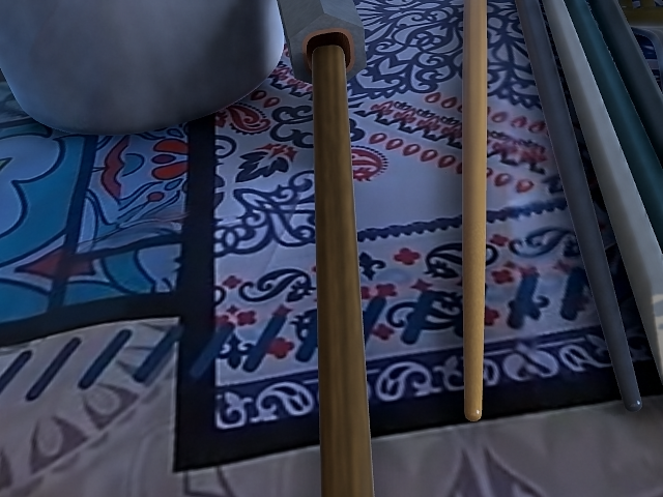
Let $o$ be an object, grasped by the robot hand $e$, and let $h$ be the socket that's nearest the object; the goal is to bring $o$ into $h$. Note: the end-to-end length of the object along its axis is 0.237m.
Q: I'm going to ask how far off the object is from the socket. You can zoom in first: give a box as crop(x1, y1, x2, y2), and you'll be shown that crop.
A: crop(250, 10, 390, 150)
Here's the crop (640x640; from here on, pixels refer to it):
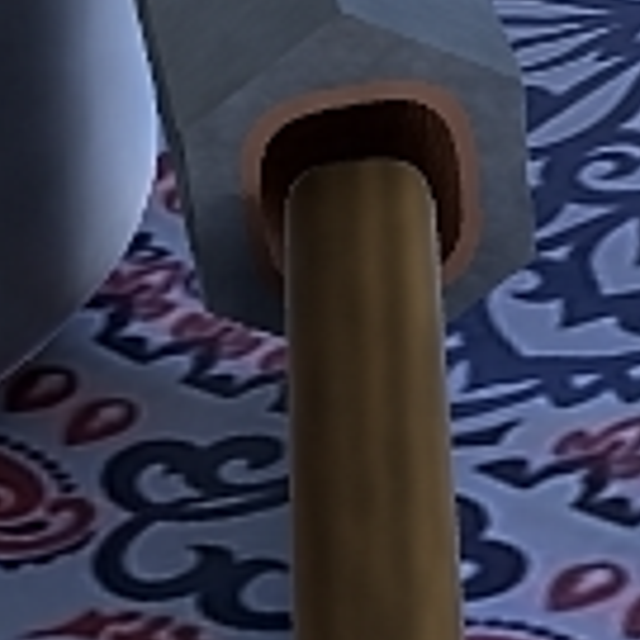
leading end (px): (360, 215)
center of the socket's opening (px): (361, 198)
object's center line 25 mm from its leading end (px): (375, 553)
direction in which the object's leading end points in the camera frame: [-0.03, -0.75, 0.66]
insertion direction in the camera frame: [-0.15, -0.65, 0.75]
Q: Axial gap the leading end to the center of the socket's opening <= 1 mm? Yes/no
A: yes
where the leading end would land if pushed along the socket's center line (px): (358, 209)
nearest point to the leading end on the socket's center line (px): (363, 204)
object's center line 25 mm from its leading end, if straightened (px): (445, 483)
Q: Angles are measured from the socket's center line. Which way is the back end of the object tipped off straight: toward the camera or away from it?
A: The back end is tipped away from the camera.
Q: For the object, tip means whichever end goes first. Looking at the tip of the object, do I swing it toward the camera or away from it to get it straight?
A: Away
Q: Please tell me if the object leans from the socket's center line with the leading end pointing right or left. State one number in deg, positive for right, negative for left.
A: 8.6
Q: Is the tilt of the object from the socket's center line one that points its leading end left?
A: no
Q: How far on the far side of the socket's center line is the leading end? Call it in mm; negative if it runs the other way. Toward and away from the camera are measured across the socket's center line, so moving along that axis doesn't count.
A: 0.5
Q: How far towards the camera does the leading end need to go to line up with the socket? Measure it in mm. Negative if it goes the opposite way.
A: 0.5
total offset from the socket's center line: 0.6 mm
